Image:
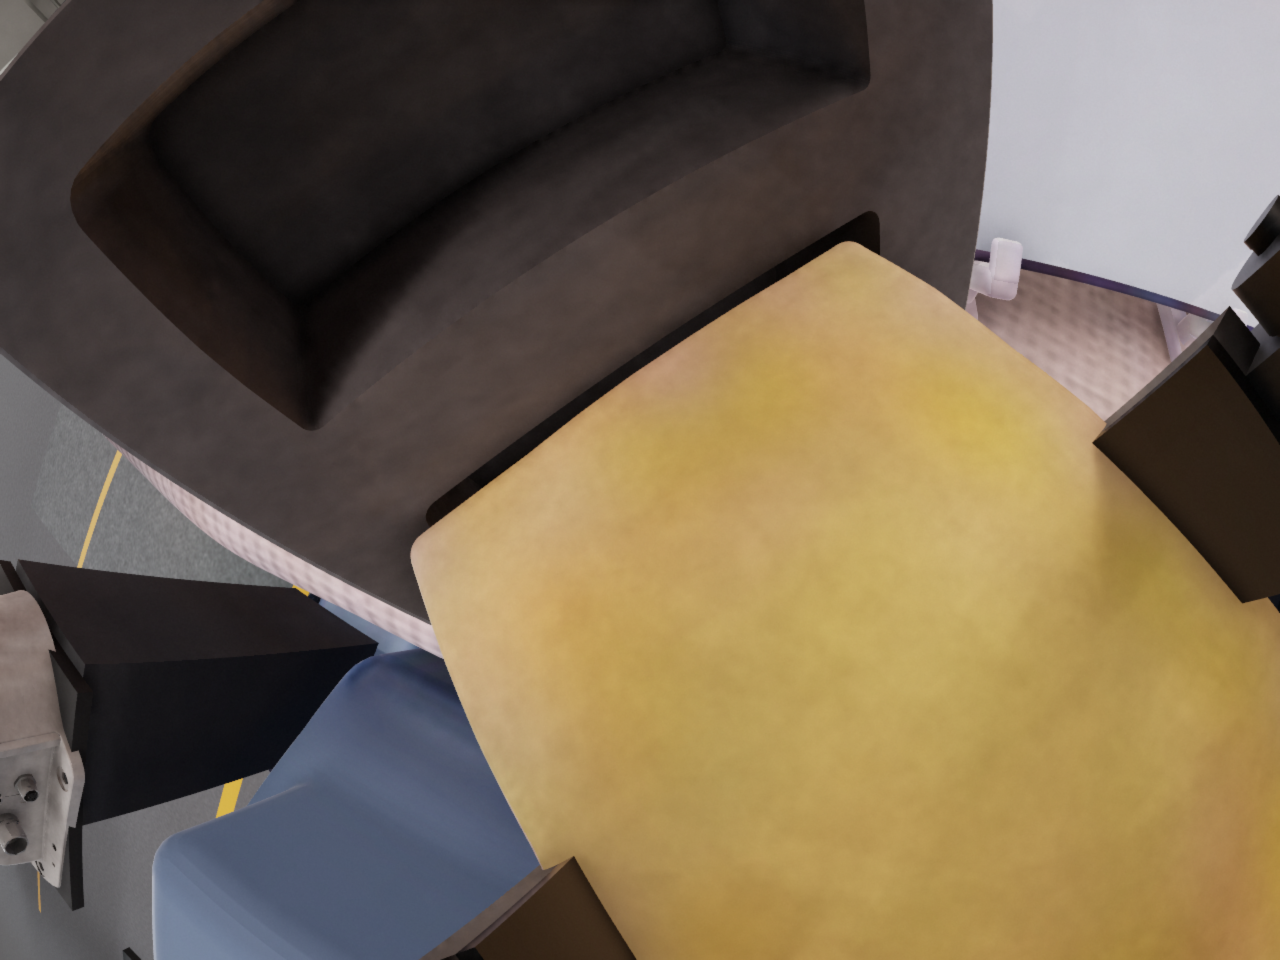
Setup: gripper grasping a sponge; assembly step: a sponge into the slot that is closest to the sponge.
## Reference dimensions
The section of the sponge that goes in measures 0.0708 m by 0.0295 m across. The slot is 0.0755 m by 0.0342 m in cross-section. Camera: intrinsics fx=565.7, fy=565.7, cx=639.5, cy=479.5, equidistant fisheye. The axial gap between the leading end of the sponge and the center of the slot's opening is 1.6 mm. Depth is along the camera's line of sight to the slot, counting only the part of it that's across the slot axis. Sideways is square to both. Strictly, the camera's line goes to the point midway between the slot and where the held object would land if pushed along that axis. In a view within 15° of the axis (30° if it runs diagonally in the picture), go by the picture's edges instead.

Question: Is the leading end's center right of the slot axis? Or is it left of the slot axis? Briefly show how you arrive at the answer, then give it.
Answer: Leading end at (663, 433), slot at (696, 416)
Gap along the axis ≈ 1.6 mm
Pushed straight in, it lands at (657, 426)
Its miss has a component of 35.8 px left
Scale that way ≈ 7.09 px/mm
Offset = 35.8 / 7.09 = 5.0 mm
=> left
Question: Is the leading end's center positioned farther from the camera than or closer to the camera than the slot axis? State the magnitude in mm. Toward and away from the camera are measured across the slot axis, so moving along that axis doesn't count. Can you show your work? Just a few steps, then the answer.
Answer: Leading end at (663, 433), slot at (696, 416)
Gap along the axis ≈ 1.6 mm
Pushed straight in, it lands at (657, 426)
Its miss has a component of 18.2 px closer to the camera
Scale that way ≈ 4.18 px/mm
Offset = 18.2 / 4.18 = 4.4 mm
=> closer, 4.4 mm
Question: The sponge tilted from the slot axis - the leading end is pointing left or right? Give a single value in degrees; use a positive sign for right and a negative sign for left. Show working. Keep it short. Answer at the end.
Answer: Leading end at (663, 433)
50 mm back along its center line: (914, 743)
If it were straight, that would be at (915, 742)
The difference has a component of 1.4 px left
At about 9.79 px/mm, that's 1.4 / 9.79 = 0.1 mm
Its rear end leans asin(0.1 / 50) = 0° that way
=> 0
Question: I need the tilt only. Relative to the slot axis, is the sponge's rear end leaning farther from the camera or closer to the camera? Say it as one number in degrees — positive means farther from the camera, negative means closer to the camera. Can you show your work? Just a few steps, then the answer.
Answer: Leading end at (663, 433)
50 mm back along its center line: (914, 743)
If it were straight, that would be at (915, 742)
The difference has a component of 0.6 px closer to the camera
At about 0.81 px/mm, that's 0.6 / 0.81 = 0.7 mm
Its rear end leans asin(0.7 / 50) = 1° that way, so its leading end points farther from the camera
=> -1
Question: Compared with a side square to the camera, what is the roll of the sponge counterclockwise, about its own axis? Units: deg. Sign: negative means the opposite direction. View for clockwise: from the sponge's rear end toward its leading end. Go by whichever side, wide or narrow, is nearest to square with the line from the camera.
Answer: -8
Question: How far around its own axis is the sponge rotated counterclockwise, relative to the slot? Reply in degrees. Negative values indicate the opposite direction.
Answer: 1
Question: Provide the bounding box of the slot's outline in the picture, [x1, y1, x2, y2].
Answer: [412, 202, 879, 602]
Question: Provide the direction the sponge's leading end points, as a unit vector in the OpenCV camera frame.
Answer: [-0.49, -0.66, 0.57]
